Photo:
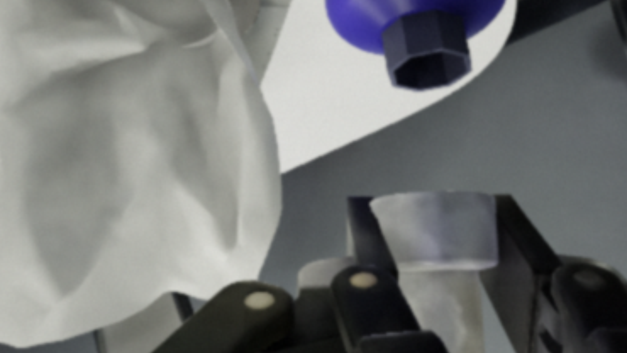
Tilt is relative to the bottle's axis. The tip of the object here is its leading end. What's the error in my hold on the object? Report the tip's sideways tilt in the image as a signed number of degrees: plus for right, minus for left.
6°
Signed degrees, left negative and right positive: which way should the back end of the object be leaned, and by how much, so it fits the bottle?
+6°
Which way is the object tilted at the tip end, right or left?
Right
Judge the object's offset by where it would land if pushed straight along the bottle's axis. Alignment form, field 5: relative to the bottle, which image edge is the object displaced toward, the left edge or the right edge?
Left edge
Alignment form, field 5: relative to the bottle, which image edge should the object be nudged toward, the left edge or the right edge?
Right edge
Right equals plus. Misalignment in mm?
-5.2 mm
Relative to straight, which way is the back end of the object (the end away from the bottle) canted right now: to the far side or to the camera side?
Far side
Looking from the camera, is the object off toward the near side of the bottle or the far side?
Near side
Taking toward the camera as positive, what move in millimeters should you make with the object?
-7.0 mm
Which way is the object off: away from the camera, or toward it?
toward
